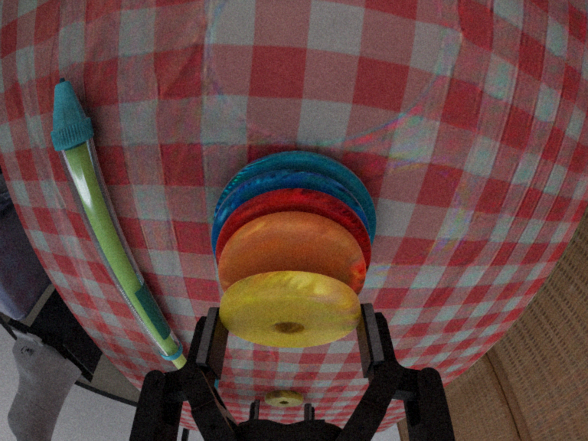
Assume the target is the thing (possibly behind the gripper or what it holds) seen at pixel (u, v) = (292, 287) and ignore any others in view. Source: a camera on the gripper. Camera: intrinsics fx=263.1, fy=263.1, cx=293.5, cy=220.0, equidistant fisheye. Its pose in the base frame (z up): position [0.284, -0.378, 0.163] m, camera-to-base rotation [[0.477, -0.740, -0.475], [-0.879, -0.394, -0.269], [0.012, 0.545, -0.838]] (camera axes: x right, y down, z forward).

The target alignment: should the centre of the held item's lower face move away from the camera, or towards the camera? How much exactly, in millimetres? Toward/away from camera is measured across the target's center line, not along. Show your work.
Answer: Leading end at (290, 305), target at (292, 287)
Gap along the axis ≈ 8.8 mm
Pushed straight on, it lands at (290, 294)
Its miss has a component of 6.7 px away from the camera
Scale that way ≈ 1.13 px/mm
Offset = 6.7 / 1.13 = 5.9 mm
Final answer: 5.9 mm towards
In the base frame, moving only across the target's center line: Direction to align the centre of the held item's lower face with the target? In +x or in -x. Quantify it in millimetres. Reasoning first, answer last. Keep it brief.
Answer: Move right ≈ 1.2 mm, along [0.47, -0.88, 0.00]
Move away from the camera ≈ -6.0 mm, along [-0.88, -0.47, 0.00]
x: 1.2 × 0.47 + -6.0 × -0.88 = 5.8 mm
Final answer: 5.8 mm +x
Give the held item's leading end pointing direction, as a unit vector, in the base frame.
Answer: [0.18, 0.08, -0.98]
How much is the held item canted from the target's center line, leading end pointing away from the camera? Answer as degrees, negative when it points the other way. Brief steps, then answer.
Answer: If it were straight, the held item would be seen about 52° from end-on
It's seen about 63° from end-on
Its tail end leans 63 - 52 = 11° away from the camera, so its leading end points towards the camera
Final answer: -11
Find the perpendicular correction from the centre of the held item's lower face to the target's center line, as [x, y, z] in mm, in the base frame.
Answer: [5.9, 1.8, 0.0]
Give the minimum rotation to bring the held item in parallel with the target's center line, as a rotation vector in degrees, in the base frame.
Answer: [-5, 11, 0]
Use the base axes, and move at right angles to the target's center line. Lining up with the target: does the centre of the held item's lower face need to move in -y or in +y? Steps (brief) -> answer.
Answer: Move right ≈ 1.2 mm, along [0.47, -0.88, 0.00]
Move away from the camera ≈ -6.0 mm, along [-0.88, -0.47, 0.00]
y: 1.2 × -0.88 + -6.0 × -0.47 = 1.8 mm
Final answer: +y
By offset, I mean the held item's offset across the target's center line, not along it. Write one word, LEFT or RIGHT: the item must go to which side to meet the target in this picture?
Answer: RIGHT
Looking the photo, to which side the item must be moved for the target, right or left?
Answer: Right
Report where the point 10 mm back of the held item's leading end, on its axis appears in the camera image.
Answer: (290, 321)
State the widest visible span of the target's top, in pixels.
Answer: 144
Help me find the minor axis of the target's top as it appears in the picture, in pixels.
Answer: 99
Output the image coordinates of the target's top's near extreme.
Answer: (292, 227)
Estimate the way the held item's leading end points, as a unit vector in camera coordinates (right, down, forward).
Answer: [0.00, -0.70, 0.71]
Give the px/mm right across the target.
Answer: 1.7
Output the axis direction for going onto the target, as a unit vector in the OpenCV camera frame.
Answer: [-0.01, -0.55, 0.84]
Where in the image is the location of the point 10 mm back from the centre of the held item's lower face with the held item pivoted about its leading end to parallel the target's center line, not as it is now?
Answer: (290, 319)
